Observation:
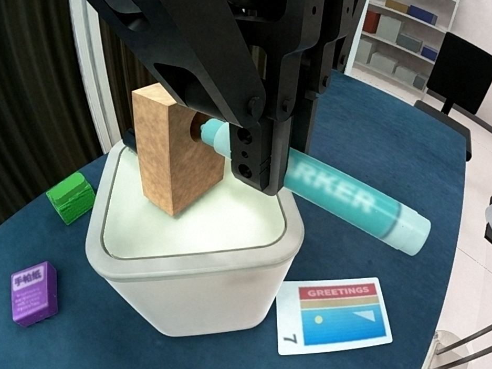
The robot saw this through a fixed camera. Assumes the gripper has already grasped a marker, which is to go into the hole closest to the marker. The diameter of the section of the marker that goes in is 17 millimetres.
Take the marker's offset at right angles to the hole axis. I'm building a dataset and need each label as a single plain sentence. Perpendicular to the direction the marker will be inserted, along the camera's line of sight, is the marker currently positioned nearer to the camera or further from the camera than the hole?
It is positioned nearer to the camera.
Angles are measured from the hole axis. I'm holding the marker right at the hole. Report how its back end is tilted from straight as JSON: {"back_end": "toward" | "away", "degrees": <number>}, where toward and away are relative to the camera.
{"back_end": "toward", "degrees": 3}
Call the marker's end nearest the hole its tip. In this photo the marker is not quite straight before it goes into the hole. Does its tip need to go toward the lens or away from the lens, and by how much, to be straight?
Toward the lens, 3°
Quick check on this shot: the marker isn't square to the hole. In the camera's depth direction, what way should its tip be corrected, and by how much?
Toward the camera, 3°
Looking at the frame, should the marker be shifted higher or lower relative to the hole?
Higher
